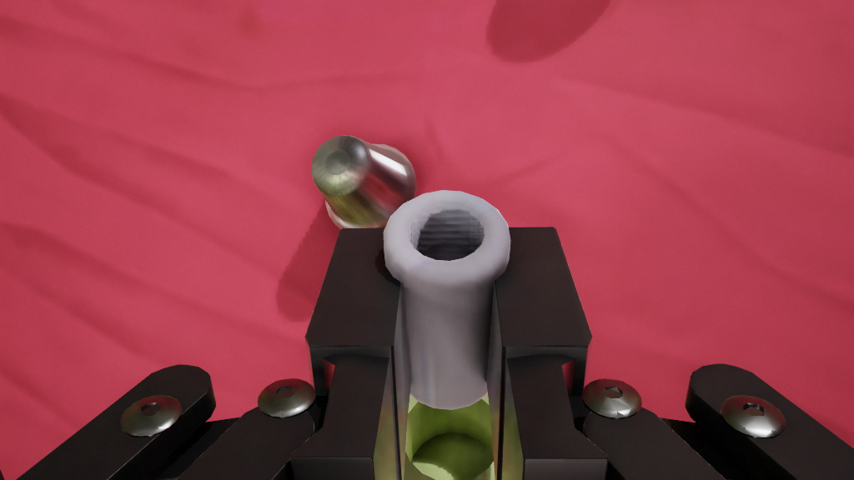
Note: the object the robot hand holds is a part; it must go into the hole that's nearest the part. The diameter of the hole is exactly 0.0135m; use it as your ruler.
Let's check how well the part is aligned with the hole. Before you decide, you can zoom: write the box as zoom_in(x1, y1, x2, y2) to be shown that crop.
zoom_in(290, 130, 640, 480)
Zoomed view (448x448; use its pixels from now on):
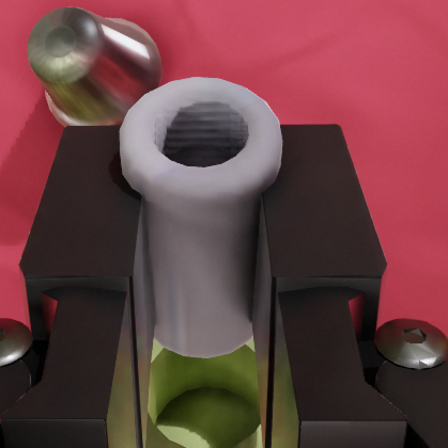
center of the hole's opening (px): (207, 388)
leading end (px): (202, 303)
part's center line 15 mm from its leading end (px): (201, 208)
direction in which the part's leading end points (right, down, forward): [0.03, 0.66, 0.75]
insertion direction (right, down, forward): [0.04, 0.65, 0.76]
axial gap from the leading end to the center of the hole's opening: 14.5 mm
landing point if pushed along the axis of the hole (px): (204, 373)
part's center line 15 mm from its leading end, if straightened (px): (198, 209)

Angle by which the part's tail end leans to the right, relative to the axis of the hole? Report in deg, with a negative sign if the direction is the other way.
1

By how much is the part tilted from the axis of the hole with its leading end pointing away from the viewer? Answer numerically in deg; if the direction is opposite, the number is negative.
-1

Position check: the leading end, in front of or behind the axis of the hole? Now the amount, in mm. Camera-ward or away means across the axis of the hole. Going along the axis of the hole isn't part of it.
behind, 1.8 mm

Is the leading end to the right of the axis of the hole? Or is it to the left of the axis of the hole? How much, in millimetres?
left, 0.2 mm
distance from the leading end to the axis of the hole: 1.8 mm
